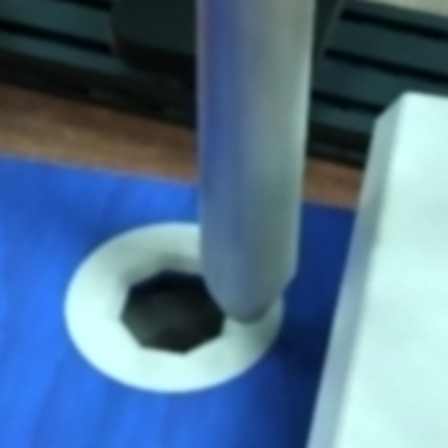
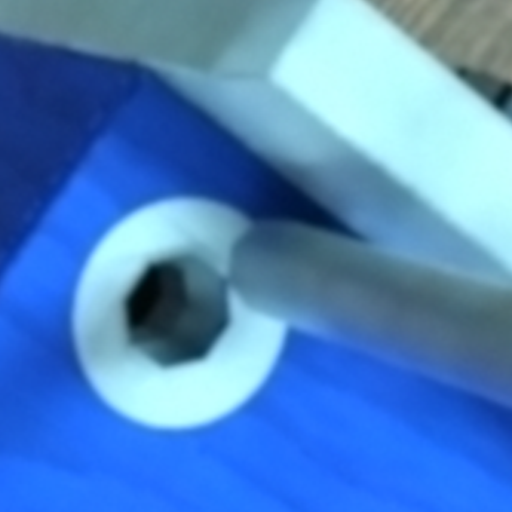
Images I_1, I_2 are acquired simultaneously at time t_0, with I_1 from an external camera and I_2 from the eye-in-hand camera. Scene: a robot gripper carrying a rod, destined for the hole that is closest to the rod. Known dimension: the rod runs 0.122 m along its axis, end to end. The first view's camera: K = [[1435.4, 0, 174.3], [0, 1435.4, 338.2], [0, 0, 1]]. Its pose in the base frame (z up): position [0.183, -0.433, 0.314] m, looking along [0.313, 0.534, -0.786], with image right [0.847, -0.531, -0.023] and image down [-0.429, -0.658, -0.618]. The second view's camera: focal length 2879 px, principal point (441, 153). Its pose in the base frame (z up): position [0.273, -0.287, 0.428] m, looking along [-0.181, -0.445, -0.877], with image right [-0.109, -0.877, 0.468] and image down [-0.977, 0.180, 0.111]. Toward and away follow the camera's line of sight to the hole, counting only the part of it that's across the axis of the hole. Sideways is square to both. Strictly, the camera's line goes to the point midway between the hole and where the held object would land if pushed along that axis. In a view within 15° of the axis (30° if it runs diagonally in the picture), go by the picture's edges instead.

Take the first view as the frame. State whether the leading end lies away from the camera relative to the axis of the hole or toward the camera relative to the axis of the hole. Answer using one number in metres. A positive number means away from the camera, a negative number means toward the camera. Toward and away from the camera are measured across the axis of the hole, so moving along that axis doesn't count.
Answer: -0.0024
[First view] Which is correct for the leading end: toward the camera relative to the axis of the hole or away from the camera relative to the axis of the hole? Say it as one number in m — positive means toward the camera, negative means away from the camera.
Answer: +0.0024
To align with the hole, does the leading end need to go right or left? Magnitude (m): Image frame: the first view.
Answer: left, 0.0058 m
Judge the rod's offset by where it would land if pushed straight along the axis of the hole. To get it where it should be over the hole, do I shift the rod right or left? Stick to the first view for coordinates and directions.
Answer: left
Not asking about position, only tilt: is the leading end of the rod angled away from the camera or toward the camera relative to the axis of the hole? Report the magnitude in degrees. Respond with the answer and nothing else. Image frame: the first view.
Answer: toward, 2 deg
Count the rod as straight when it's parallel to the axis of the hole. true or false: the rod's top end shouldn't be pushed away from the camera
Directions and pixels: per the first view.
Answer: true
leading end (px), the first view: (245, 311)
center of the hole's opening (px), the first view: (174, 303)
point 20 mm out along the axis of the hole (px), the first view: (168, 126)
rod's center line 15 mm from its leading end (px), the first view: (250, 175)
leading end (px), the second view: (246, 258)
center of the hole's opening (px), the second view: (182, 312)
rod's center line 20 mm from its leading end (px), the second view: (352, 292)
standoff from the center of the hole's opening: 0.0019 m
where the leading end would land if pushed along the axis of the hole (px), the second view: (237, 254)
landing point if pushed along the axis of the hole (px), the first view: (245, 325)
